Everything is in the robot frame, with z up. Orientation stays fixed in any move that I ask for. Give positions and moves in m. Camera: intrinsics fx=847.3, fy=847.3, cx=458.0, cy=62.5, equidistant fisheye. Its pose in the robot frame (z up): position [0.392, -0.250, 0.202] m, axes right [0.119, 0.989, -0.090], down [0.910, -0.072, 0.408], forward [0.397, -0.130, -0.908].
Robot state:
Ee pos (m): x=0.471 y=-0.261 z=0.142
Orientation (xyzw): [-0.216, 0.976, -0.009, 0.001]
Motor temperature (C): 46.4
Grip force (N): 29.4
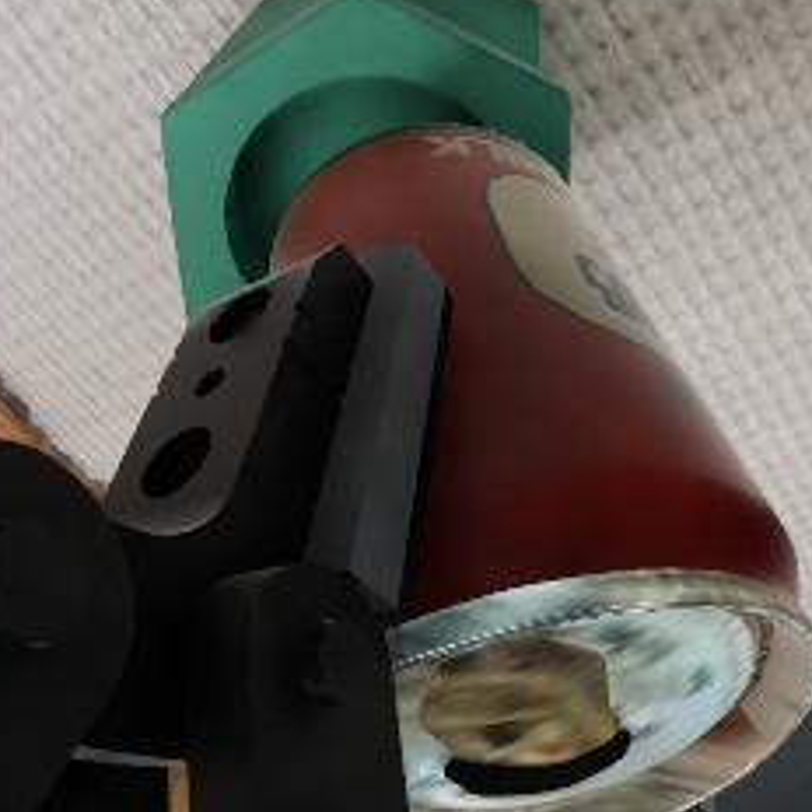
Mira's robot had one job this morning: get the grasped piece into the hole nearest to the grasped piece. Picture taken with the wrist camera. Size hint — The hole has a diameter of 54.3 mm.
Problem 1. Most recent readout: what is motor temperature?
46.4 C
